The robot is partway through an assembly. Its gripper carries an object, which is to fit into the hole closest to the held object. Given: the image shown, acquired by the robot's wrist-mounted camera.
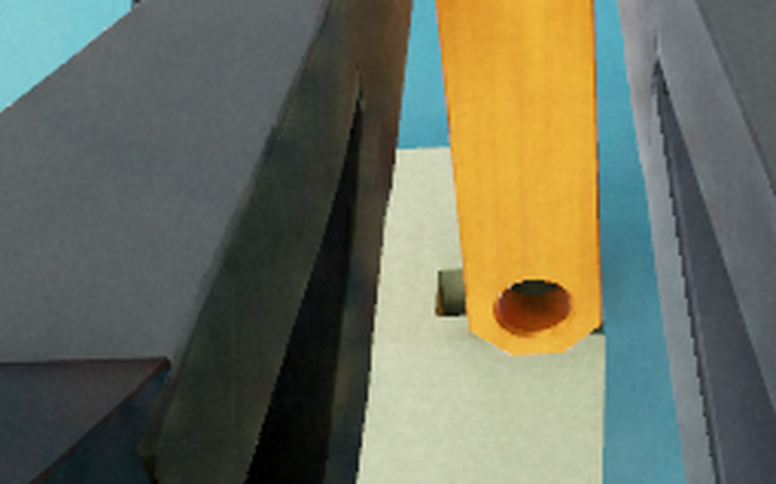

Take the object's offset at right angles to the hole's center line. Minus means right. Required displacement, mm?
3.9 mm
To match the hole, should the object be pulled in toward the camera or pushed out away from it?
Pushed out
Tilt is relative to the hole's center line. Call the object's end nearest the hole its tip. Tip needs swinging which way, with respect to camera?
Away from the camera.
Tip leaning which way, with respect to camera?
Toward the camera.
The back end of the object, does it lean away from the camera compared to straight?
Yes
